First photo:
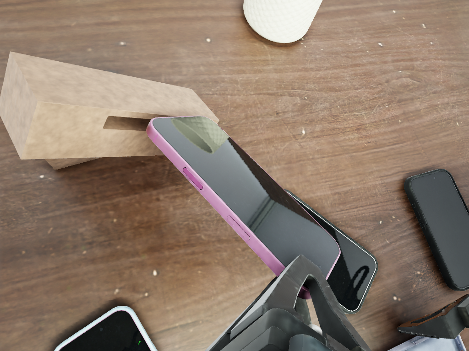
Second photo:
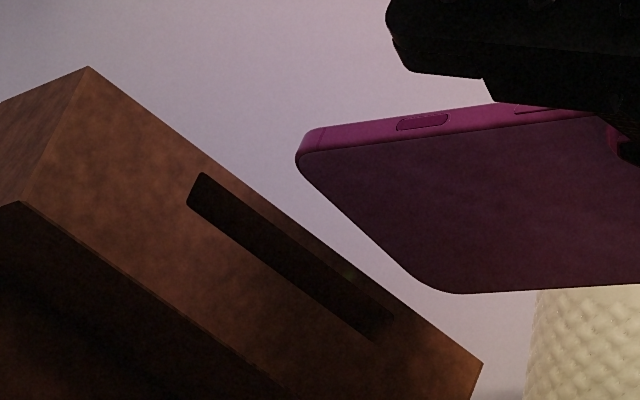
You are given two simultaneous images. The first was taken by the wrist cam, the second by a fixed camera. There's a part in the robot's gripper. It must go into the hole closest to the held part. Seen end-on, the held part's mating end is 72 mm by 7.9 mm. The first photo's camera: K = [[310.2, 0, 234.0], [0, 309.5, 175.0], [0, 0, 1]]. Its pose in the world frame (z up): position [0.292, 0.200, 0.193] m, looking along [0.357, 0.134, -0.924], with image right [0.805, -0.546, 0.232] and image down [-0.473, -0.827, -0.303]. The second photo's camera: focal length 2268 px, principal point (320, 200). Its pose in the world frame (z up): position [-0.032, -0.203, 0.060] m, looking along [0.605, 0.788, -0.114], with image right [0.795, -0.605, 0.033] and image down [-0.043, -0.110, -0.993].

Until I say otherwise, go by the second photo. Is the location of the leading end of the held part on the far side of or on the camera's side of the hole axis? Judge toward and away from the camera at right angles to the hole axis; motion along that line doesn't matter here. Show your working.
The second photo: leading end at (361, 217), hole at (293, 261)
The first photo: leading end at (177, 119), hole at (151, 125)
Let g be the gap along the axis, d the offset away from the second photo's camera, and s the offset downward in the second photo
s ≈ -7.3 mm
In the second photo it looks 21.4 mm out along the axis: 0.6 g + 0.8 d + 0.01 s = 21.4
In the first photo it looks 17.7 mm across the axis (right is positive): 0.99 d - 0.12 s = 17.7
Solving: g = 13.1 mm, d = 17.0 mm
So: far side
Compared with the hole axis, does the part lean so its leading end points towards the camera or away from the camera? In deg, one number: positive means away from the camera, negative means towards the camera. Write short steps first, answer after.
Leading end at (361, 217)
50 mm back along its center line: (496, 203)
If it were straight, that would be at (477, 186)
The difference has a component of 15.8 px away from the camera
At about 2.84 px/mm, that's 15.8 / 2.84 = 5.6 mm
Its tail end leans asin(5.6 / 50) = 6° that way, so its leading end points towards the camera
So: -6
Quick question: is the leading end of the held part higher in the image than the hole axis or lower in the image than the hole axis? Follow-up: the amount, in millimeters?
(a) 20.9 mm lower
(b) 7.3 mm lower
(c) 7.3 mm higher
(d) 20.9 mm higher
c
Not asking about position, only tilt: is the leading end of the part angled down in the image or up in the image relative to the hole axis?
up
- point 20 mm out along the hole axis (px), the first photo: (164, 143)
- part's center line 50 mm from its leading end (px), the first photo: (222, 166)
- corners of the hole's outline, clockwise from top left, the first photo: (108, 115), (190, 122), (184, 132), (102, 128)
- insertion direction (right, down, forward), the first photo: [-0.59, -0.71, 0.38]
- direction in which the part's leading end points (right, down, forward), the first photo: [-0.68, -0.69, 0.25]
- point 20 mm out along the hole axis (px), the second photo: (336, 251)
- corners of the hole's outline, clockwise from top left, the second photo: (200, 169), (396, 316), (382, 349), (184, 204)
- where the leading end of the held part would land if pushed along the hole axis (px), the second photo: (333, 224)
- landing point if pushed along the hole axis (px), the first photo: (168, 108)
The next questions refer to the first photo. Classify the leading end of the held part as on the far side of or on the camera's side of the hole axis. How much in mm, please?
camera's side, 4.4 mm
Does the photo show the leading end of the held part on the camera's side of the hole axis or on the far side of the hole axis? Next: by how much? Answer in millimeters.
camera's side, 4.4 mm
